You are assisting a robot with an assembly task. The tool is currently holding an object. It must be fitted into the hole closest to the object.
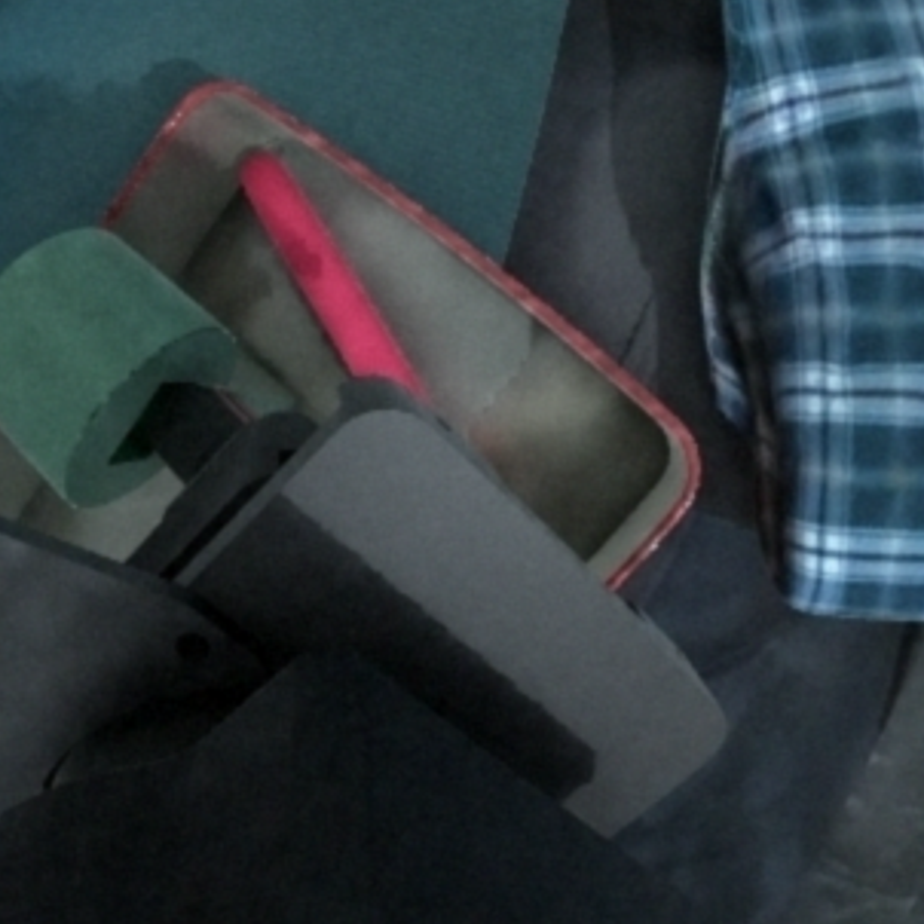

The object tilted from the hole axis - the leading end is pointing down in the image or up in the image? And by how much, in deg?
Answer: 4° up
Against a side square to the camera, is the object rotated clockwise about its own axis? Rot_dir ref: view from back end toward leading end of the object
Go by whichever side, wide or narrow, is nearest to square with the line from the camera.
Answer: No
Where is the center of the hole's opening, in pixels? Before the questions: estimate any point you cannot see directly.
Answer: (154,423)
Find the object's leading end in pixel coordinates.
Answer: (179,402)
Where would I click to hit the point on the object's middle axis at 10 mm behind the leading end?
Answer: (204,431)
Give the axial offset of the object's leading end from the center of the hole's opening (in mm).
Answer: 1.0
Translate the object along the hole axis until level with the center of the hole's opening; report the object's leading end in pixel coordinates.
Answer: (176,400)
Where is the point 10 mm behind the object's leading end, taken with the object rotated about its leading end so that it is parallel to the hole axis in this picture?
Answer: (207,429)
